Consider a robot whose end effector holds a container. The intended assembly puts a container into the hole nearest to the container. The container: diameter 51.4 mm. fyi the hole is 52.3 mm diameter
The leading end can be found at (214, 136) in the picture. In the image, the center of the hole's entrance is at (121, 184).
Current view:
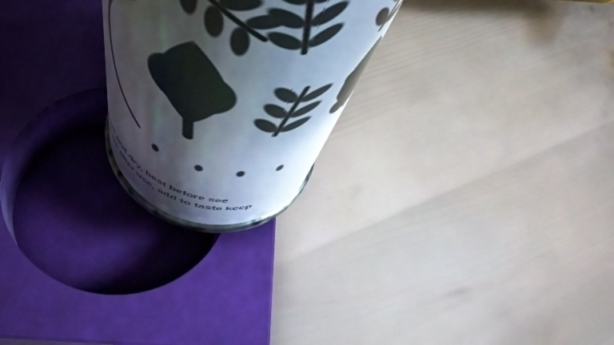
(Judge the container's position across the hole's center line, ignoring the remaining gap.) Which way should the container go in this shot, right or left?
It should go left.
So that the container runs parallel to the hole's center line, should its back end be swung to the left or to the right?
Right
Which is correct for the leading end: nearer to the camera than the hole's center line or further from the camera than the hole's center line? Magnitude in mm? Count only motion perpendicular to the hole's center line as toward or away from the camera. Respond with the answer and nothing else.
Further, 16 mm
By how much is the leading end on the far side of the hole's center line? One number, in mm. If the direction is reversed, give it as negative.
16
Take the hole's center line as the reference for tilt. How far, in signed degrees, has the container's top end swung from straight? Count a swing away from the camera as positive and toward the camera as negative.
+5.8°
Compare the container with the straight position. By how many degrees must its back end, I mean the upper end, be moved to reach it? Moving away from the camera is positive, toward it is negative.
-5.8°
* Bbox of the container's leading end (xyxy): [105, 53, 314, 232]
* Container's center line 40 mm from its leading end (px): (239, 31)
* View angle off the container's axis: 31.2°
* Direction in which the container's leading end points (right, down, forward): [-0.25, 0.46, 0.86]
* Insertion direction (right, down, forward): [-0.29, 0.35, 0.89]
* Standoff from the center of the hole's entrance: 5 mm
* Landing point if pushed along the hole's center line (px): (211, 144)
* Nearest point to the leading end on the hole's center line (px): (122, 177)
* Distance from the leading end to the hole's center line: 24 mm
